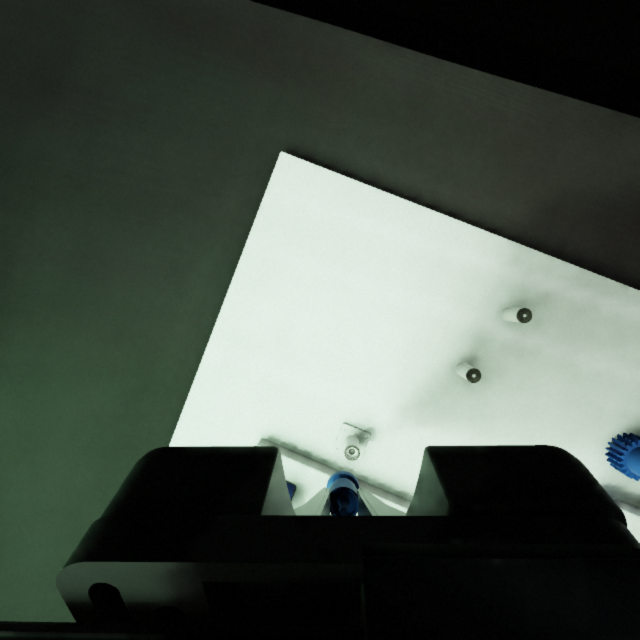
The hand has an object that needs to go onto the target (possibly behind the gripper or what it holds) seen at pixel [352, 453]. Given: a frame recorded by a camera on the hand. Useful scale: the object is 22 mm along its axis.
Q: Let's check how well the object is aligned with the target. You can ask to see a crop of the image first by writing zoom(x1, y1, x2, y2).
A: zoom(260, 420, 380, 540)
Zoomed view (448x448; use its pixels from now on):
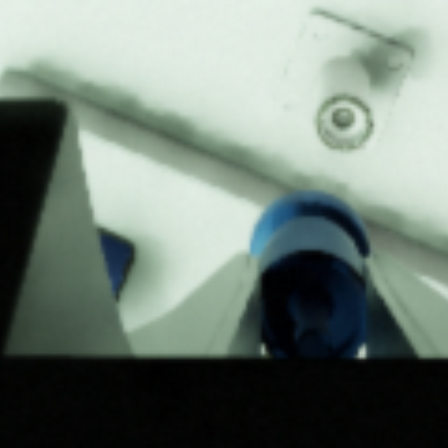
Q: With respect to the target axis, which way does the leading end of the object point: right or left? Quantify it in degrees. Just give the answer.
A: Left, 1 degree
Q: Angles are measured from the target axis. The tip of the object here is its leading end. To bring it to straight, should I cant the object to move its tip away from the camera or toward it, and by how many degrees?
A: Tip toward the camera, 4°
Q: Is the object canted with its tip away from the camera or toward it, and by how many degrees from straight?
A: Tip away from the camera, 4°
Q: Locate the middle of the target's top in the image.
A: [344, 124]
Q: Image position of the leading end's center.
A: [310, 248]
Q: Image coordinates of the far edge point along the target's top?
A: [344, 153]
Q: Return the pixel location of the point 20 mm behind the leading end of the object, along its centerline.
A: [312, 337]
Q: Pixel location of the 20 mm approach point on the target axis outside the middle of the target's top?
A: [347, 191]
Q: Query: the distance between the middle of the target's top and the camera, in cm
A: 20.5 cm
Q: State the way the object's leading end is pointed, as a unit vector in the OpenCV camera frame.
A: [0.05, 0.00, 1.00]
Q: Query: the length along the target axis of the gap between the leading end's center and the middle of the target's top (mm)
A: 33 mm
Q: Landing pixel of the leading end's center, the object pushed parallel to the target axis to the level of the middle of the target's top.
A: [311, 127]
